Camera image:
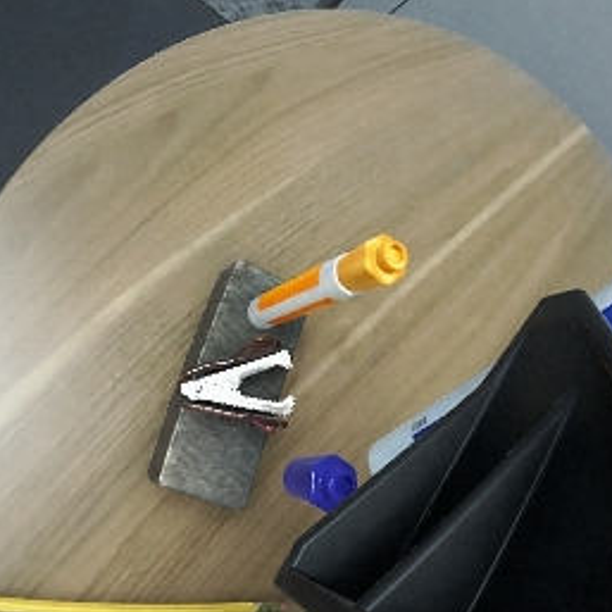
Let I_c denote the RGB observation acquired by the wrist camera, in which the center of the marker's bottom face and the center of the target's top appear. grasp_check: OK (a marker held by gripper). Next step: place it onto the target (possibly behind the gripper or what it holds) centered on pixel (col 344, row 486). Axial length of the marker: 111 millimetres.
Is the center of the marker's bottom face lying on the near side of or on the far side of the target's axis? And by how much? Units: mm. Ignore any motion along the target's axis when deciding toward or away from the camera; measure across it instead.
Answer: Near side, 4.6 mm
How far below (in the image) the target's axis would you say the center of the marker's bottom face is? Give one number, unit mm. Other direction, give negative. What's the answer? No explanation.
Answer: -6.2
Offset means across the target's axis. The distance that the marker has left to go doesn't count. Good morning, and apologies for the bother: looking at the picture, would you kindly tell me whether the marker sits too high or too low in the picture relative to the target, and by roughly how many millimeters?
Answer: Too high, by 6.2 mm
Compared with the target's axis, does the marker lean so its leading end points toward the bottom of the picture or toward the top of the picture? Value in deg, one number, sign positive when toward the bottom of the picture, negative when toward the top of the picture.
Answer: 28.6
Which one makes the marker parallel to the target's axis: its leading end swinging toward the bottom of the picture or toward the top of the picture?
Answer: Up
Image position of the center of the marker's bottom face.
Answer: x=392, y=471
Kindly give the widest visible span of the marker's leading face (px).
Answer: 66 px
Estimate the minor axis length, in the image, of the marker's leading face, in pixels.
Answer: 40 px
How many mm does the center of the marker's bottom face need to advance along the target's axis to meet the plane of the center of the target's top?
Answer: 30.5 mm
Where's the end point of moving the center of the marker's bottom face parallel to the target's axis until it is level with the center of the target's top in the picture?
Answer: x=334, y=465
